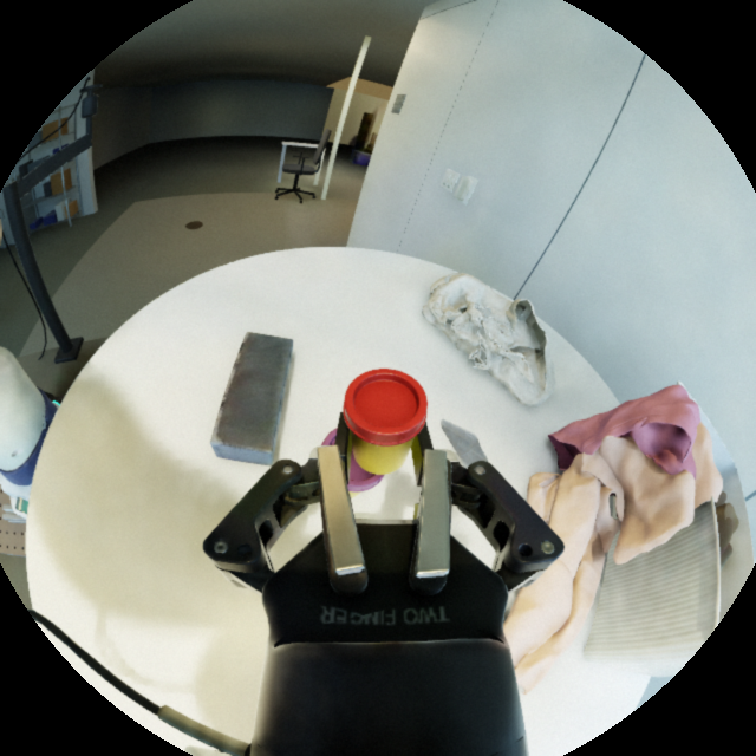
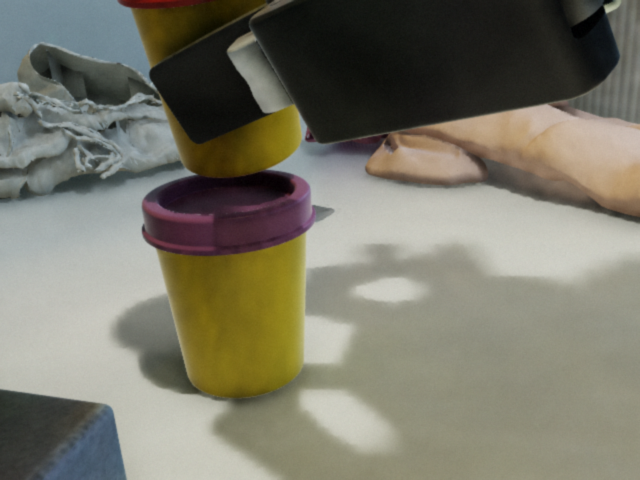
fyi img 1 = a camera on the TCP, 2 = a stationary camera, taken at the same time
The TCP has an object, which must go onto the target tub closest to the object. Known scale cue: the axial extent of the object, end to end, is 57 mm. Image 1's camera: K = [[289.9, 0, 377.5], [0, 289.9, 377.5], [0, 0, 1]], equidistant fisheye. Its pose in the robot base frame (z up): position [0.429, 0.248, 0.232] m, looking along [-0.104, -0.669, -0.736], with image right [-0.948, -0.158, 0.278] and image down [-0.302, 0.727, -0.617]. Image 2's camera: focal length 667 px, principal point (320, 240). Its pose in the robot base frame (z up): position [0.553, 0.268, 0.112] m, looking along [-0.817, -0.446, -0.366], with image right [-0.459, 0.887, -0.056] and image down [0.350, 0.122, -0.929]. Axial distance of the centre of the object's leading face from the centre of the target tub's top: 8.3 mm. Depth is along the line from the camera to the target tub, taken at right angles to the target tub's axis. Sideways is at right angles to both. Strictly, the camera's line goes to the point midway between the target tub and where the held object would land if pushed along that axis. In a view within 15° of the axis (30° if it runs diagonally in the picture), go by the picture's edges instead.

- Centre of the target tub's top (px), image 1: (356, 453)
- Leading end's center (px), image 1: (380, 450)
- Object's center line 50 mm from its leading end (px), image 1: (385, 406)
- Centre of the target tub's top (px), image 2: (226, 190)
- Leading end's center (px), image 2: (242, 149)
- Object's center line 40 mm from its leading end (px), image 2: (210, 12)
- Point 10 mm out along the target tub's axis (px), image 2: (222, 156)
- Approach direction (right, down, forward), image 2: [0.06, 0.93, 0.37]
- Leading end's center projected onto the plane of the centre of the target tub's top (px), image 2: (245, 176)
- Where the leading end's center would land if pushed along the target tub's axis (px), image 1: (377, 455)
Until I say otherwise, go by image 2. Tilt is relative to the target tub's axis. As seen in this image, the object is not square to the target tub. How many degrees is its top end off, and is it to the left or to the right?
6.9 degrees, to the left
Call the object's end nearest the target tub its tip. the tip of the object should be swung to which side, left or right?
left
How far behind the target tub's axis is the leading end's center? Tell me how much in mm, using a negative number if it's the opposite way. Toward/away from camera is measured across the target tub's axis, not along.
13
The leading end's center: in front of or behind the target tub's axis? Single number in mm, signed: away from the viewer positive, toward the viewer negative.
13
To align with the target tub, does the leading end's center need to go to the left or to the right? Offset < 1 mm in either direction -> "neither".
Left
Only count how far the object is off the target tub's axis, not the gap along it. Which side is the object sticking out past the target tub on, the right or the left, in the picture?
right
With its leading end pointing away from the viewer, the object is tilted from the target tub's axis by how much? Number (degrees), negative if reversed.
11.8
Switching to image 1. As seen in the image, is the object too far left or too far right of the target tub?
Too far right
